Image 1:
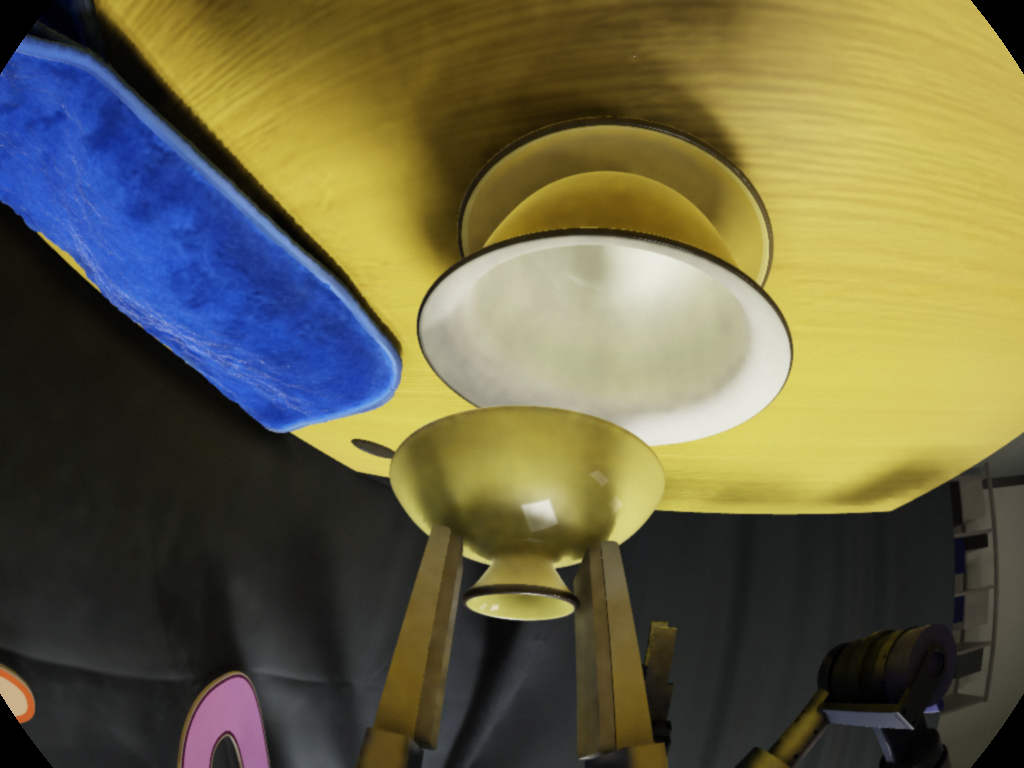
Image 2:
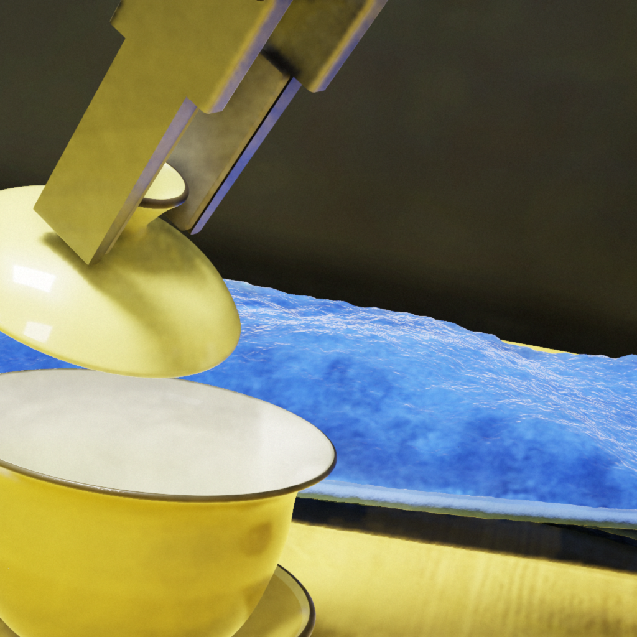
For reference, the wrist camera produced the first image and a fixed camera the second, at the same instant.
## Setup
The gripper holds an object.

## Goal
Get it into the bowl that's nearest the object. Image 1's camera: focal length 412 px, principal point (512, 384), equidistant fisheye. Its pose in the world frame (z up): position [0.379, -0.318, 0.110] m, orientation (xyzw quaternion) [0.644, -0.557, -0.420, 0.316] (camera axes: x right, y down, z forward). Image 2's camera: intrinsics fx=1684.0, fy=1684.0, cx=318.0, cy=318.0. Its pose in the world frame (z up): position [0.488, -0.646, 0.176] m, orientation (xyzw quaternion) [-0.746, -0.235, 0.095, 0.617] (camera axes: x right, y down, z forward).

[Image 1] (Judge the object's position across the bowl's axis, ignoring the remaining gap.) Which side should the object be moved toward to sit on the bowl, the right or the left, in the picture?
right
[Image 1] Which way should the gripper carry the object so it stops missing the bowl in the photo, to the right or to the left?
It should carry it to the right.
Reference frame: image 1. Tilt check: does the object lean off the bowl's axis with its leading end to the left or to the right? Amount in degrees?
left, 8°
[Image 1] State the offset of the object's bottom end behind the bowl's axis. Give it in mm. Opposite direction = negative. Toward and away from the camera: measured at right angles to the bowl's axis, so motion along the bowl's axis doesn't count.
26
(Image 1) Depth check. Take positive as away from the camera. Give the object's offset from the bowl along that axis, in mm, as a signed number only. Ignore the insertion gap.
+26
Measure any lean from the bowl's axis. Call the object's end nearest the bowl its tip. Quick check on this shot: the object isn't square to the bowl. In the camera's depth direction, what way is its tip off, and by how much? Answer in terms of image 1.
Away from the camera, 18°
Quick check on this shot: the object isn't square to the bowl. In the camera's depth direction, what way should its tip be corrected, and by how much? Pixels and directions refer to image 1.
Toward the camera, 18°
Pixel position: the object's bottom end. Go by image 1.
(526, 496)
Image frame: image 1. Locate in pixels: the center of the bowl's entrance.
(600, 377)
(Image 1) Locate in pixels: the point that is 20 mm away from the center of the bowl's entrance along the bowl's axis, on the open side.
(591, 456)
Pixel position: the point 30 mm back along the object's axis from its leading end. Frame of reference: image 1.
(520, 601)
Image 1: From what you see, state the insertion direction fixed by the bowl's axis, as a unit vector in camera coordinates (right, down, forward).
[0.19, -0.87, 0.45]
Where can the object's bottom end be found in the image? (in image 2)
(89, 285)
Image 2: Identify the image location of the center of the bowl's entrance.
(140, 427)
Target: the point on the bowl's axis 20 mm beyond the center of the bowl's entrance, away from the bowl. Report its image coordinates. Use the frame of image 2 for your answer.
(151, 342)
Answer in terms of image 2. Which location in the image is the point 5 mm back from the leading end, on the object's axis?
(95, 268)
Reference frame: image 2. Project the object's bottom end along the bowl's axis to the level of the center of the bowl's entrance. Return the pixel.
(76, 388)
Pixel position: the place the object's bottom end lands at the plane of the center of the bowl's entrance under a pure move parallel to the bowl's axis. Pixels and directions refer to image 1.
(541, 412)
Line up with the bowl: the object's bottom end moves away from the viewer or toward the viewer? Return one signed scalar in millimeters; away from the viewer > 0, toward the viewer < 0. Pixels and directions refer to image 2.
-25
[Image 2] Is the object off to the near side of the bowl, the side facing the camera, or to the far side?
far
